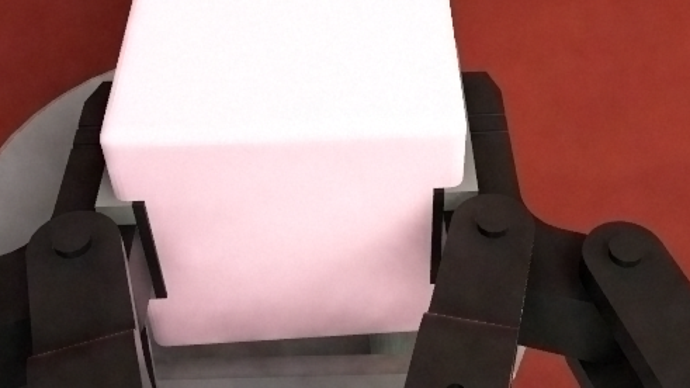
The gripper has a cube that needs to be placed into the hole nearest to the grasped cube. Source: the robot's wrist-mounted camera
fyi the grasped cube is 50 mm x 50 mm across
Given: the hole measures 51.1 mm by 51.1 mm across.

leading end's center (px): (309, 228)
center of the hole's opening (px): (268, 239)
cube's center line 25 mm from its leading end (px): (301, 133)
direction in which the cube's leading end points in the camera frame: [-0.07, 0.75, 0.66]
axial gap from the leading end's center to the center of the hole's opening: 9.7 mm
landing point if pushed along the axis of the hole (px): (302, 258)
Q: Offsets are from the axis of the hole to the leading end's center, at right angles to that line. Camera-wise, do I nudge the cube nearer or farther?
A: farther
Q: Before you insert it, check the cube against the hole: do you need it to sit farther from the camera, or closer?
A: Farther
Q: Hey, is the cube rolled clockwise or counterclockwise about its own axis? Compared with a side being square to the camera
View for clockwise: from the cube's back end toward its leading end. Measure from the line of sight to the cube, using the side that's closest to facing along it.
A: clockwise
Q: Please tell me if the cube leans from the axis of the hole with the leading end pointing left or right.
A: right
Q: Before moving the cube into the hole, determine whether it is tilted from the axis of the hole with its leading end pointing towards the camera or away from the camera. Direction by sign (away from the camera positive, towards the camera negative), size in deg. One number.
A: -1
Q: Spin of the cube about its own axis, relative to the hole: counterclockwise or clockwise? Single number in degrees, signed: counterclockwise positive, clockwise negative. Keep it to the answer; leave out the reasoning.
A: -4
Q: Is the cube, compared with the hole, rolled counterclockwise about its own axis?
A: no
